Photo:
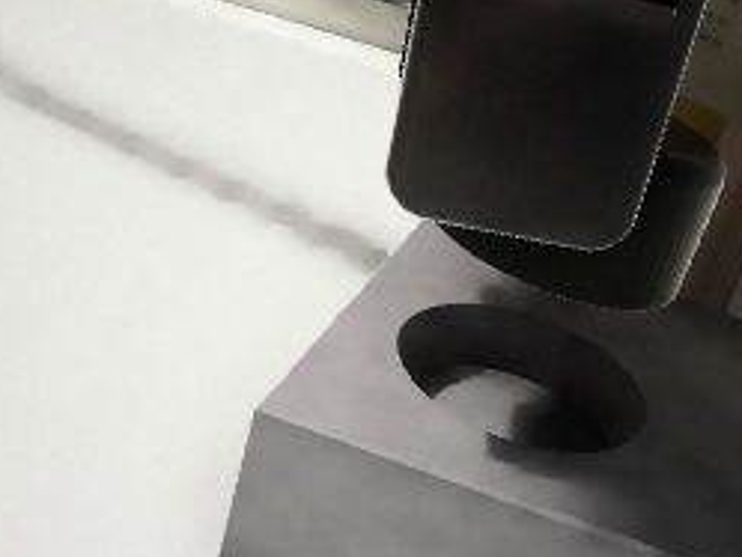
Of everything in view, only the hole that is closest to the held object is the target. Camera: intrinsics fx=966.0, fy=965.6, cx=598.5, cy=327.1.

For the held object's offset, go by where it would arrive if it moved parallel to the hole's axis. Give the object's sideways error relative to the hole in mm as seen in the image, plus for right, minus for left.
-2.2 mm
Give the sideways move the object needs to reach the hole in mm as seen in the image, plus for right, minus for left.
+2.2 mm
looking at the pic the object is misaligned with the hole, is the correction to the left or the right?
to the right
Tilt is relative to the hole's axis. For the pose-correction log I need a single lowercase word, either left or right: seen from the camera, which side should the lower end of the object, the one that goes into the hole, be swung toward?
right
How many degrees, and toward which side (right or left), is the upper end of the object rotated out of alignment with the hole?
2° to the right
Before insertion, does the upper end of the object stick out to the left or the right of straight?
right
